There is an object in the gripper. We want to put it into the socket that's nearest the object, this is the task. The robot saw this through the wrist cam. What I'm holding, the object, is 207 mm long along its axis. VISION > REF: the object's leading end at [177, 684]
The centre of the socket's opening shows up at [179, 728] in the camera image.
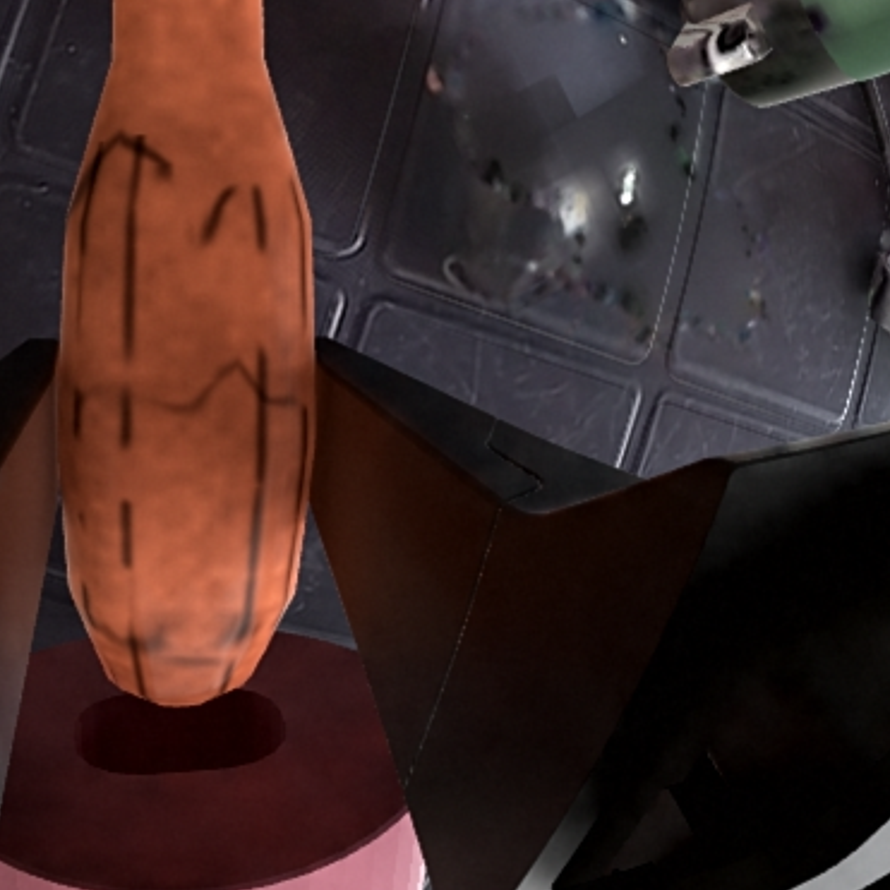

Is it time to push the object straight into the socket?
Not yet. Swing the object's tail end 3 degrees left and 8 degrees farther from the camera, pivoting on its leading end. Move the object 8.5 mm farther from the camera. Then push it straight in.

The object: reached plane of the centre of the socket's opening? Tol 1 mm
no
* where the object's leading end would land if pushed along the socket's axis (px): [180, 757]
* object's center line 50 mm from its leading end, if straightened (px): [162, 330]
